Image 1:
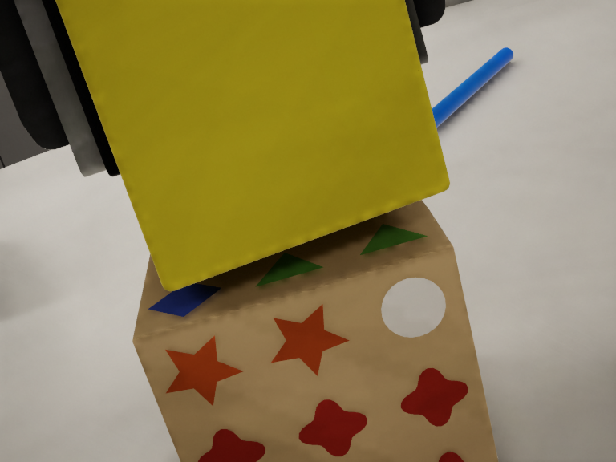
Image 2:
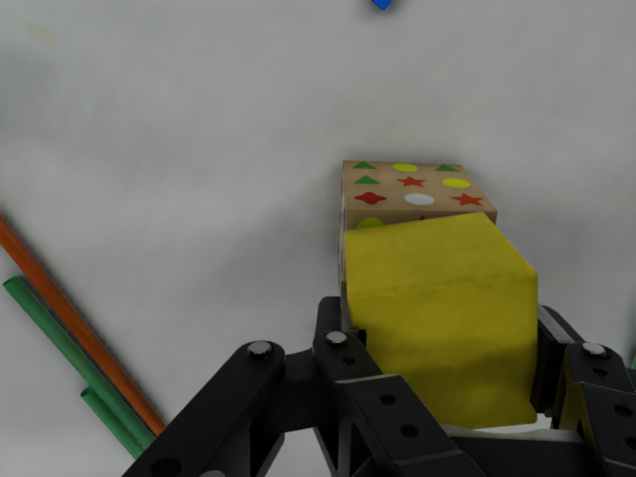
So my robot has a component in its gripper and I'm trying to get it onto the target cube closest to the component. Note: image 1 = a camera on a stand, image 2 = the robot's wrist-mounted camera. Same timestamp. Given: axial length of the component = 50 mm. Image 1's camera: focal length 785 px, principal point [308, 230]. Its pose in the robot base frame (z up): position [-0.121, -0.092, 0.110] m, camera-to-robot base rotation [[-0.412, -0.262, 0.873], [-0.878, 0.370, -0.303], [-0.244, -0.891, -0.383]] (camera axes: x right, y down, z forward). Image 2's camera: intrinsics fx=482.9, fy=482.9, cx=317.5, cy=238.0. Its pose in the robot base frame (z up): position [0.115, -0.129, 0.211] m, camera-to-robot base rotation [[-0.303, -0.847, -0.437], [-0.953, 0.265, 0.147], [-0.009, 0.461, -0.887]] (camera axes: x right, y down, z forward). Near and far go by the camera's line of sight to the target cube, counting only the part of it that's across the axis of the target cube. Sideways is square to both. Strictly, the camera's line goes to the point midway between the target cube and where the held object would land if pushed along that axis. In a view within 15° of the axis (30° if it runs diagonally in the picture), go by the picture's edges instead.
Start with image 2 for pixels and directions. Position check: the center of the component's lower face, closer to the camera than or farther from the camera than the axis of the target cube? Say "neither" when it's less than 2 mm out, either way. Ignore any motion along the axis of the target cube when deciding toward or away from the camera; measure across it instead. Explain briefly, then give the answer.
Image 2: leading end at [418, 282], target cube at [415, 275]
Image 1: leading end at [280, 211], target cube at [281, 228]
Let g be the gap along the axis, d the offset away from image 2's camera, and s the offset to the right in image 2
s ≈ 0.4 mm
In image 2 it looks 2.9 mm out along the axis: 0.55 g + 0.84 d = 2.9
In image 1 it looks 3.1 mm out along the axis: 0.93 g - 0.35 d + 0.13 s = 3.1
Solving: g = 3.7 mm, d = 1.0 mm
Final answer: neither

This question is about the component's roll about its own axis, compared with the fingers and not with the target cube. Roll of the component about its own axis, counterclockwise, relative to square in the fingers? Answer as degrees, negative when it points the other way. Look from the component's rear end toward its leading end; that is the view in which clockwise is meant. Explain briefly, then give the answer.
Across its leading end, its midline runs from [353, 290] to [486, 273]
Square in the fingers, that would run from [352, 280] to [485, 284]
So it's rolled about 10° counterclockwise
Final answer: 10

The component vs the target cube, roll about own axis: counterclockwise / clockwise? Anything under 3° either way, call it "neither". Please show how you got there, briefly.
Across its leading end, its midline runs from [353, 290] to [486, 273]
Matched to the target cube, that would run from [352, 279] to [485, 284]
So it's rolled about 11° counterclockwise
Final answer: Counterclockwise

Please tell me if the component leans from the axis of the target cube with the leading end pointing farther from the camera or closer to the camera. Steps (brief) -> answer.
Leading end at [418, 282]
50 mm back along its center line: [447, 363]
If it were straight, that would be at [450, 378]
The difference has a component of 14.4 px closer to the camera
At about 2.69 px/mm, that's 14.4 / 2.69 = 5.4 mm
Its rear end leans asin(5.4 / 50) = 6° that way, so its leading end points farther from the camera
Final answer: Farther
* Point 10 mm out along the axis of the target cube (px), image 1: [268, 180]
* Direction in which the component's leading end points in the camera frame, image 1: [0.28, 0.92, 0.29]
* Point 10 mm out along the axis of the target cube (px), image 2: [420, 289]
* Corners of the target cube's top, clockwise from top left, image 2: [347, 208], [500, 212], [474, 333], [340, 330]
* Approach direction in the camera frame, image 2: [0.01, -0.46, 0.89]
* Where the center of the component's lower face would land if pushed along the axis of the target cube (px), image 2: [417, 276]
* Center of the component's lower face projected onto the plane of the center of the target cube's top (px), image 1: [285, 228]
